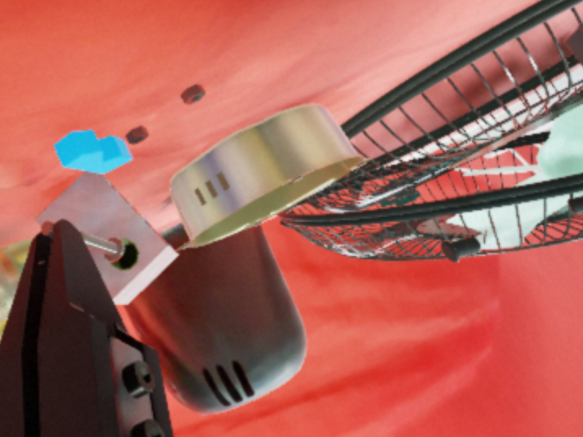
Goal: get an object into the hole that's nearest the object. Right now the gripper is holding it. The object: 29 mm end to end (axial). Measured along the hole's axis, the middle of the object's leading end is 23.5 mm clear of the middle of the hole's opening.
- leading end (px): (117, 250)
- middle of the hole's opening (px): (123, 254)
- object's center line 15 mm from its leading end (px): (83, 239)
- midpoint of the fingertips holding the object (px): (61, 223)
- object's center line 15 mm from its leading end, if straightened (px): (106, 245)
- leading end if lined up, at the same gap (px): (107, 247)
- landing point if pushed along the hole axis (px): (132, 257)
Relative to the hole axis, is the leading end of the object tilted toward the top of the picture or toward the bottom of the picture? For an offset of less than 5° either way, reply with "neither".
down
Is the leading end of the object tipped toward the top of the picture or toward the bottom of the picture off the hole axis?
down
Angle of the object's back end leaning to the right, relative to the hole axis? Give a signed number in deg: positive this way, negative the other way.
-24.1
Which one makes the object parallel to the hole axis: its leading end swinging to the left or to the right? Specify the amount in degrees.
24.1° left
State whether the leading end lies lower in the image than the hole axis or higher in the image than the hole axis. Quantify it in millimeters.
1 mm lower
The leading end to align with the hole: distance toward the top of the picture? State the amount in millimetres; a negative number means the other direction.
1
